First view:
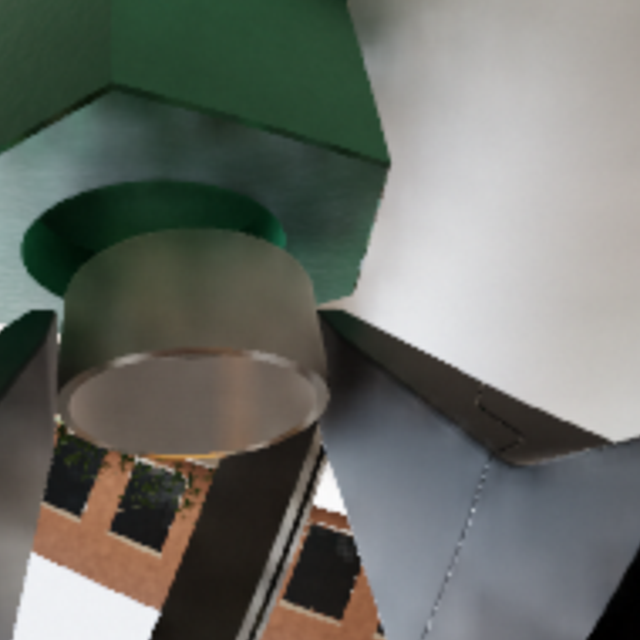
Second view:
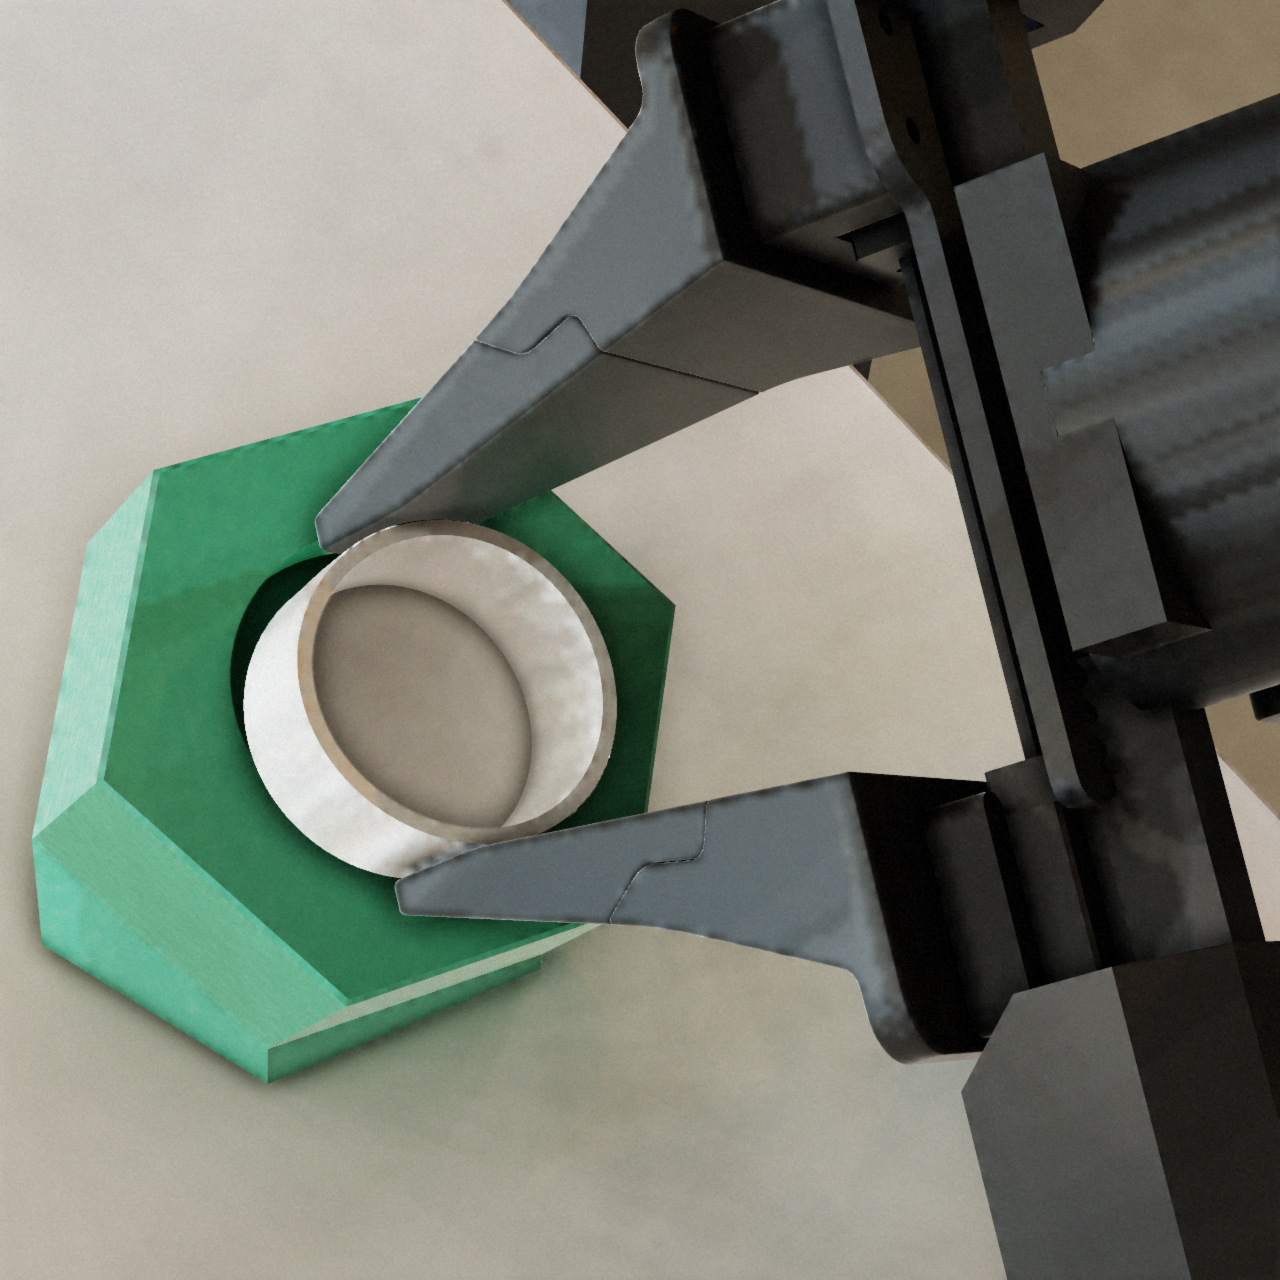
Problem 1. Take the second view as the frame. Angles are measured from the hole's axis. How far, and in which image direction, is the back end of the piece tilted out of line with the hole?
6° to the right

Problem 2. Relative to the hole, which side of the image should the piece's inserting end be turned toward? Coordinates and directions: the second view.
Right

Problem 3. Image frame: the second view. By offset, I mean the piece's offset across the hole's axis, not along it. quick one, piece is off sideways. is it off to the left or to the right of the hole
to the left

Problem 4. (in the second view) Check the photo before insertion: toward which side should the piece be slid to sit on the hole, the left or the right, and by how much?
The right, 2.3 mm

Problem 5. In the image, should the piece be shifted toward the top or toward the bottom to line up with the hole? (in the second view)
Toward the top

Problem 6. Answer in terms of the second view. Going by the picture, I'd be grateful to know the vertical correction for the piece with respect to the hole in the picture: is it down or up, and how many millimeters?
Up, 6.1 mm

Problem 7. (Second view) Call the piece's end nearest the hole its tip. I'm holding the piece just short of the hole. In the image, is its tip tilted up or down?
Down

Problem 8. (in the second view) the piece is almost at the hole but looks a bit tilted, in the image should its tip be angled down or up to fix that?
its tip should be angled up.
